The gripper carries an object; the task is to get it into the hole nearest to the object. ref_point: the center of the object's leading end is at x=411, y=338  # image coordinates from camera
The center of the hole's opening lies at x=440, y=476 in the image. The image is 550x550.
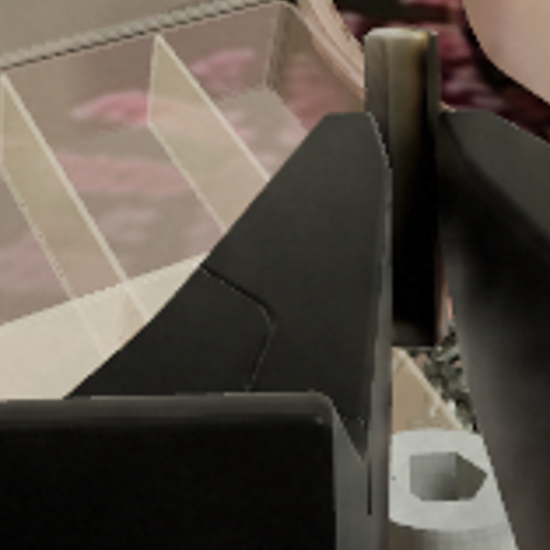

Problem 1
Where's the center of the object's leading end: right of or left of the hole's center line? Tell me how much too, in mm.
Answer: left, 2.0 mm

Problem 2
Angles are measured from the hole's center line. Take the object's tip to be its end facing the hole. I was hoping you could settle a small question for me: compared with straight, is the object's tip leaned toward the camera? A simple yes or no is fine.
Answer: Yes

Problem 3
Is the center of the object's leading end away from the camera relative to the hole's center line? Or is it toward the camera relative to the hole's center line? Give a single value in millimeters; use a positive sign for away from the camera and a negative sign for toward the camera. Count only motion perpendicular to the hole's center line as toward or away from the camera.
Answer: +1.6

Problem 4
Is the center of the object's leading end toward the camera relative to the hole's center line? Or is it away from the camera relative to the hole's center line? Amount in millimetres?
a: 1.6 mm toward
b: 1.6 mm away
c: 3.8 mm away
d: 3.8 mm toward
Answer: b

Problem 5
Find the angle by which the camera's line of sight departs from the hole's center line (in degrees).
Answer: 60°

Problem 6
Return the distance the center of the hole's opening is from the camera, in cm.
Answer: 12.1 cm

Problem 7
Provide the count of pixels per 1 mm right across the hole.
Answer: 12.1

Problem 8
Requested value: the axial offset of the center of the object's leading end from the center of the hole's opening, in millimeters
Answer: 11.2 mm

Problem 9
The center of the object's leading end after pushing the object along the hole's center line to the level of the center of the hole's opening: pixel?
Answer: x=415, y=465

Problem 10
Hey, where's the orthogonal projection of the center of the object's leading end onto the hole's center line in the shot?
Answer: x=436, y=347

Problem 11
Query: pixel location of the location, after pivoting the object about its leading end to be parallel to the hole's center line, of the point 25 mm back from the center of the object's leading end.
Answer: x=401, y=47
